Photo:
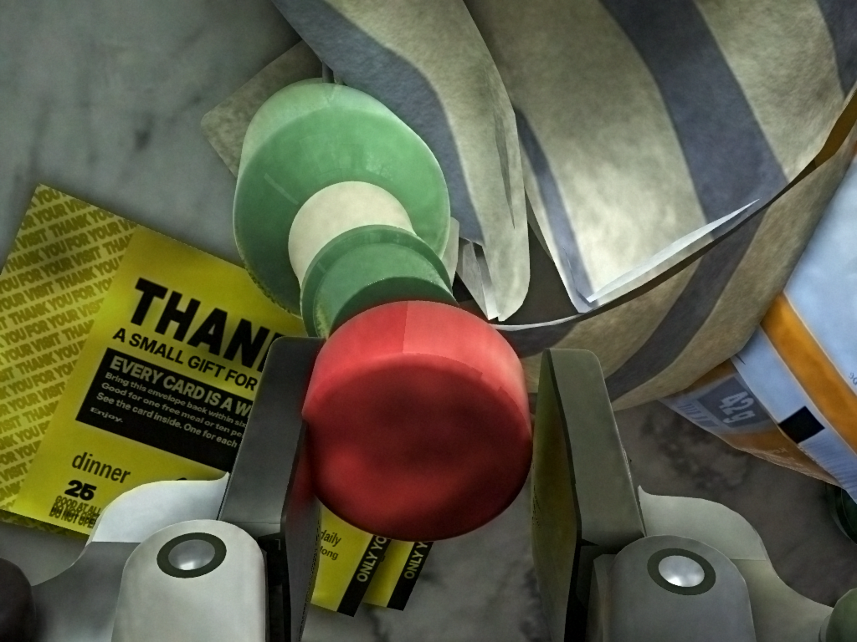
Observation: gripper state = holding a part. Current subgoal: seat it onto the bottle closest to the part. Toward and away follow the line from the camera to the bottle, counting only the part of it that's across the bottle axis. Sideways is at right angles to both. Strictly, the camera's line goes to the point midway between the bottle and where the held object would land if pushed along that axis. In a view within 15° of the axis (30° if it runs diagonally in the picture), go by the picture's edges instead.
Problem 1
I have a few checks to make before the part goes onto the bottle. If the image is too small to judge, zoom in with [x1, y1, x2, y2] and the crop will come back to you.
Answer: [210, 180, 580, 550]
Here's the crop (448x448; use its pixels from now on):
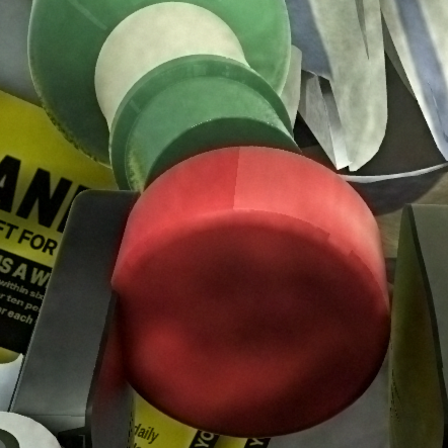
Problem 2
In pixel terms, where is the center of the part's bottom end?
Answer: (252, 259)
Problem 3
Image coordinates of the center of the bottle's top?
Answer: (229, 200)
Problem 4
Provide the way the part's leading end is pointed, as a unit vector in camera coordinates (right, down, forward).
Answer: [0.03, -0.46, 0.89]
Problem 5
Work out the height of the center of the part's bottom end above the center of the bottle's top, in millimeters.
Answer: 24.0
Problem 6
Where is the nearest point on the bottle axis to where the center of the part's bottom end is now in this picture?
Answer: (274, 284)
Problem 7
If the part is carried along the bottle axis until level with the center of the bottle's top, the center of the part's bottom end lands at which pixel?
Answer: (210, 178)
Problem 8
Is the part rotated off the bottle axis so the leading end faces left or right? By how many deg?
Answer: 16° right
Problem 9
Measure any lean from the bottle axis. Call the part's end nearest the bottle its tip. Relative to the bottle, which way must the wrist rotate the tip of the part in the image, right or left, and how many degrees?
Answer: Left, 16 degrees
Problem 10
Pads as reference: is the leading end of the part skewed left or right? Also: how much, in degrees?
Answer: 1° right
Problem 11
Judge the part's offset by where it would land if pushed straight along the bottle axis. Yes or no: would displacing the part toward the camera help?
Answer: No
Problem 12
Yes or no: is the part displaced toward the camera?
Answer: Yes
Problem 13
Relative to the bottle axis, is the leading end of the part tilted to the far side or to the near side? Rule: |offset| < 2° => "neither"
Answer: neither
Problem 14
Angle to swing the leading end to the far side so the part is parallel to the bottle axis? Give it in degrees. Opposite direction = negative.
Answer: 1
